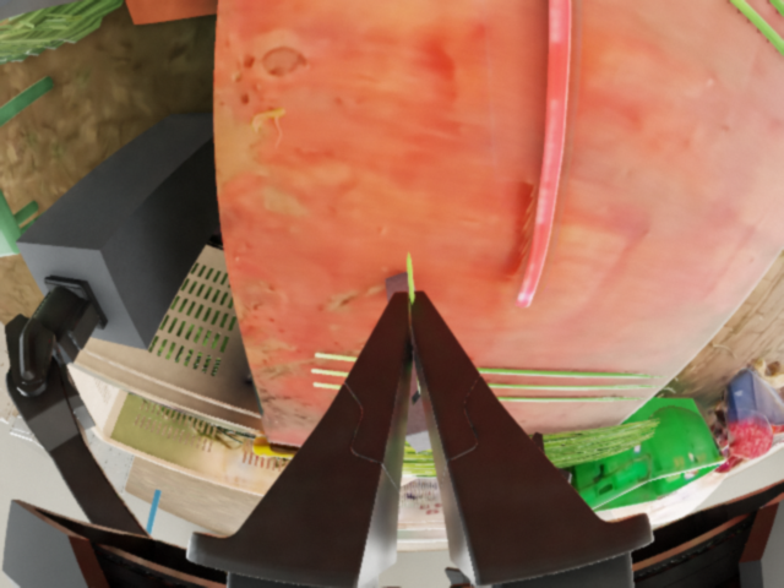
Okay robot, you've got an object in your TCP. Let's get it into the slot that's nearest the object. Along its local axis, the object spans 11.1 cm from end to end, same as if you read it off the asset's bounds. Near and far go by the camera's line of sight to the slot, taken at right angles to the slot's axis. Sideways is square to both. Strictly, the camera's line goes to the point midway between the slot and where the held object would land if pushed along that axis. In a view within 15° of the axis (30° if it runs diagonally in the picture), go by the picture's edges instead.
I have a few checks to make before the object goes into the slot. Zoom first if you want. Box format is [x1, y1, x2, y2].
[360, 320, 490, 450]
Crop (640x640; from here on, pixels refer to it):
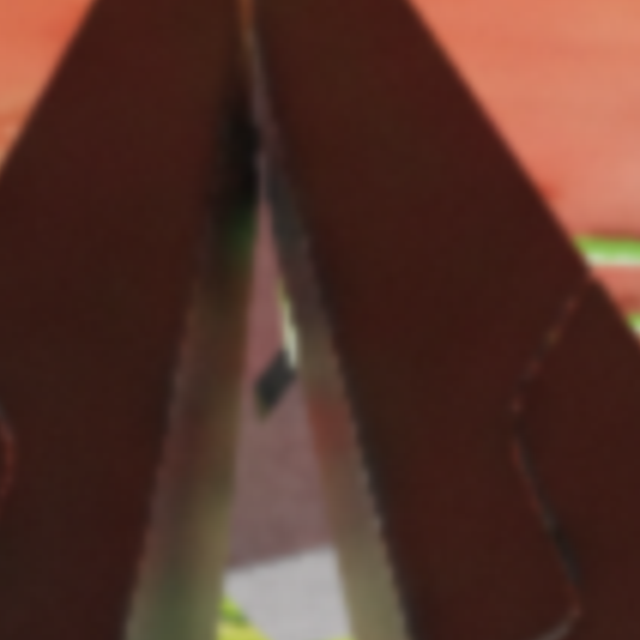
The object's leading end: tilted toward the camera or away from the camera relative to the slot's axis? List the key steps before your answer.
Leading end at (294, 359)
10 mm back along its center line: (292, 333)
If it were straight, that would be at (263, 311)
The difference has a component of 29.1 px toward the camera
At about 8.45 px/mm, that's 29.1 / 8.45 = 3.4 mm
Its back end leans asin(3.4 / 10) = 20° that way, so its leading end points away from the camera
Final answer: away
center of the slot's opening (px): (274, 381)
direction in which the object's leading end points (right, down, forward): [0.09, 0.51, 0.85]
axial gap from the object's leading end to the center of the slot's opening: 2.7 mm
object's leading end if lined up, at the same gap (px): (266, 369)
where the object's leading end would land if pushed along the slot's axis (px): (301, 372)
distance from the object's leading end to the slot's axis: 2.9 mm
